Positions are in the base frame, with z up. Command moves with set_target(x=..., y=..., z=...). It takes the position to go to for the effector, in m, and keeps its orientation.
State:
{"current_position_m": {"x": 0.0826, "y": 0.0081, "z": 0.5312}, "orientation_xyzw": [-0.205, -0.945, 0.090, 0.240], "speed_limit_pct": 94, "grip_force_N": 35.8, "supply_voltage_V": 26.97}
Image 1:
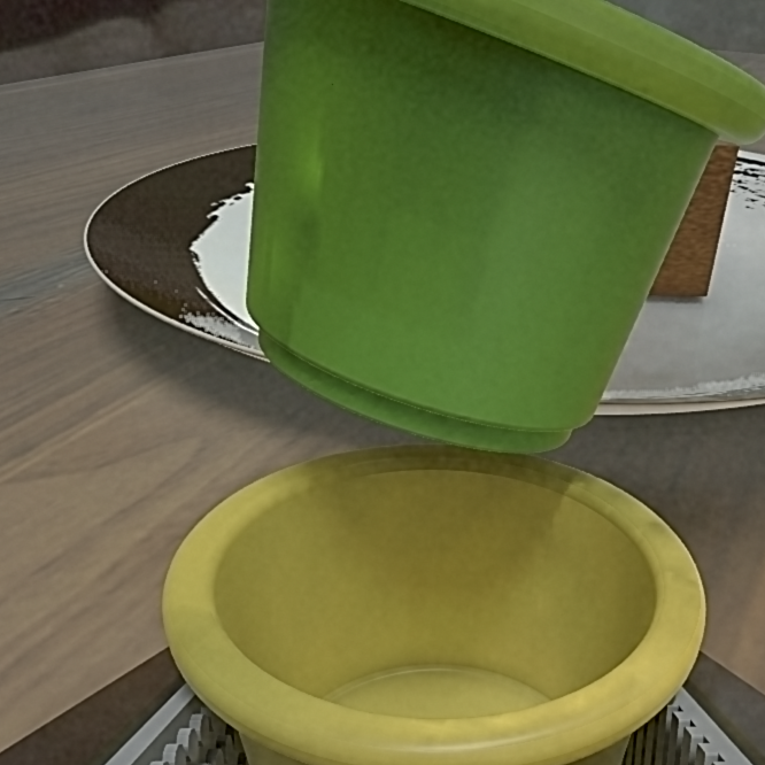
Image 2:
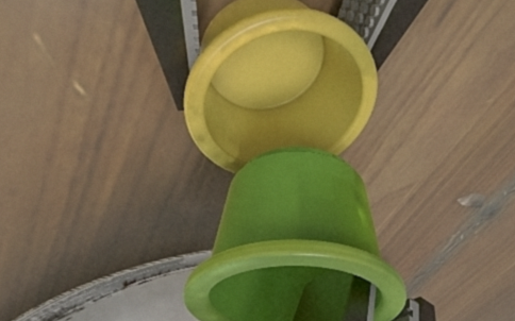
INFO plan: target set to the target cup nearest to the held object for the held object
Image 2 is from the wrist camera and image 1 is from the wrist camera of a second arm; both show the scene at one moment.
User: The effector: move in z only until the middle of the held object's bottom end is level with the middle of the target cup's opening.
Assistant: set_target(x=0.0826, y=0.0081, z=0.5224)

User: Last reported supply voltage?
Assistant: 26.97 V
